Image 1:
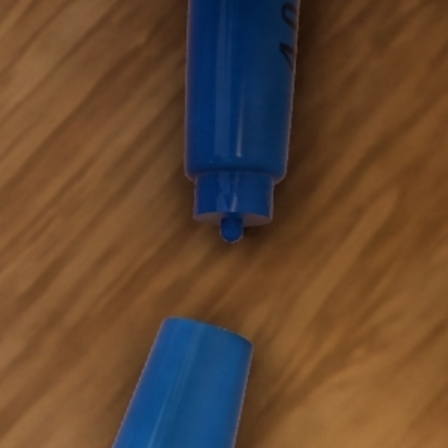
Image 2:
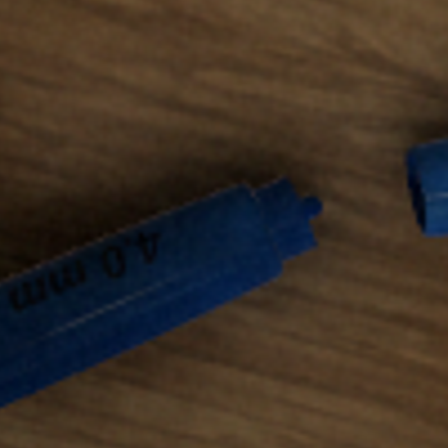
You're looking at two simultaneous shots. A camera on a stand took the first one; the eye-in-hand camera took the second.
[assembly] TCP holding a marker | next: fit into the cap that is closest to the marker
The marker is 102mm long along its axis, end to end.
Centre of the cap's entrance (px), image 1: (208, 332)
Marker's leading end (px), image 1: (231, 242)
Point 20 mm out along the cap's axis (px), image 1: (243, 213)
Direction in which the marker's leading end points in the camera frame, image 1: [-0.07, 0.99, -0.09]
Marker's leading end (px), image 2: (321, 201)
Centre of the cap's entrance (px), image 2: (415, 191)
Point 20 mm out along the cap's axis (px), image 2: (295, 207)
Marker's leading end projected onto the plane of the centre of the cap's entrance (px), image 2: (413, 188)
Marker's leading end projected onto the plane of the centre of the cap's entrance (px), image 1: (203, 334)
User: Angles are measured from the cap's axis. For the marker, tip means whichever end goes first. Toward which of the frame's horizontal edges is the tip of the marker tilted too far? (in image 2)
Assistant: Toward the top edge
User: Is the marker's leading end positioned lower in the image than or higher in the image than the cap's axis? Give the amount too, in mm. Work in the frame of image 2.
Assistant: Higher, 0.4 mm
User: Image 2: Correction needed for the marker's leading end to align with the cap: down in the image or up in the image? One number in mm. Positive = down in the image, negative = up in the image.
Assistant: 0.4
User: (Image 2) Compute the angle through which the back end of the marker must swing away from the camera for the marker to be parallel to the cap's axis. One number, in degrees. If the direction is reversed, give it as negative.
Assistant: 1
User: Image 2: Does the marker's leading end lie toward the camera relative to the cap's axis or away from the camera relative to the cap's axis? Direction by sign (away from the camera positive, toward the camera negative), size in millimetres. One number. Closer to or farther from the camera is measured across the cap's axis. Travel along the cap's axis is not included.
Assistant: 2.2
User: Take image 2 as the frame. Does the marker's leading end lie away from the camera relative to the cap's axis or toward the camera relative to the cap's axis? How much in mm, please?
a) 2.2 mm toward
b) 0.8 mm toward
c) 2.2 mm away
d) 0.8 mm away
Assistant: c
